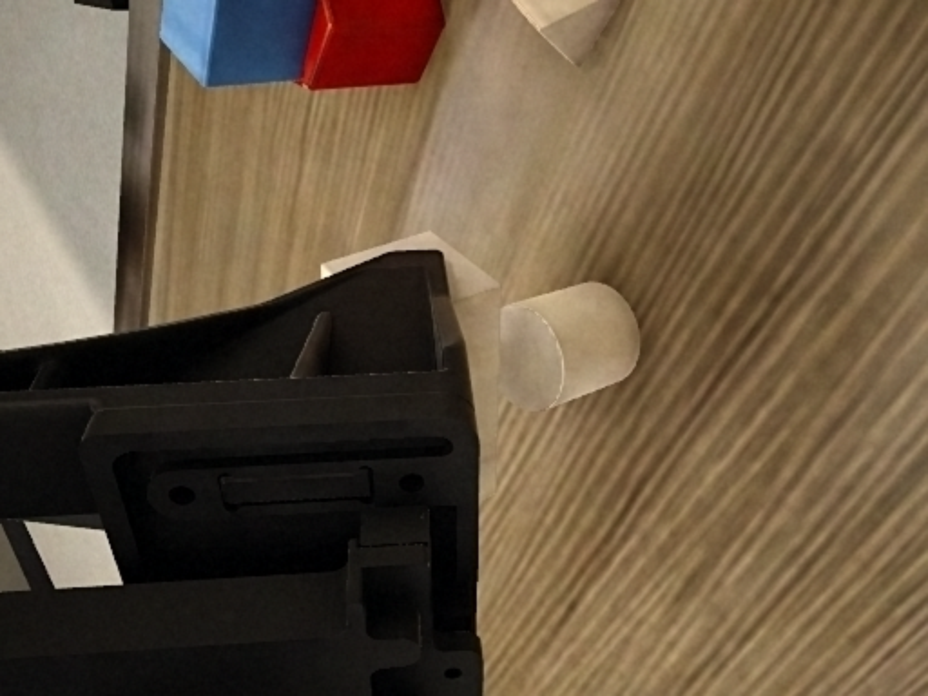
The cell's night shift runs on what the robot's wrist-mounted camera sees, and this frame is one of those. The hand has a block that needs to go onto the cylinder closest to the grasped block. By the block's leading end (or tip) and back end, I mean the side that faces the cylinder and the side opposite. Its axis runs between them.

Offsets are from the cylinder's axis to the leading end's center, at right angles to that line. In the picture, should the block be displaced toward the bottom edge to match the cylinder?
Yes
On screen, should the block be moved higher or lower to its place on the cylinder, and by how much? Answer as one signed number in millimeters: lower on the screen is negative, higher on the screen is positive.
-3 mm
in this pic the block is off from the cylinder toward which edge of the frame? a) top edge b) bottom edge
a
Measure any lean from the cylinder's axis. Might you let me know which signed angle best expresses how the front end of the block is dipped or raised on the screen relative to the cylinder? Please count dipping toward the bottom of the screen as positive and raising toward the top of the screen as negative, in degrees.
-3°
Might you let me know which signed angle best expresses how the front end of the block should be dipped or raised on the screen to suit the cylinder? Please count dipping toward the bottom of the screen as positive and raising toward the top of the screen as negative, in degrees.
+3°
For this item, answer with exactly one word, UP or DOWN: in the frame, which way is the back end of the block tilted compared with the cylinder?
DOWN
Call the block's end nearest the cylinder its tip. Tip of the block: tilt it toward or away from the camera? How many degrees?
Away, 12°
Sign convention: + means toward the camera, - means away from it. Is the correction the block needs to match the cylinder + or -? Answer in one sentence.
The correction is -.
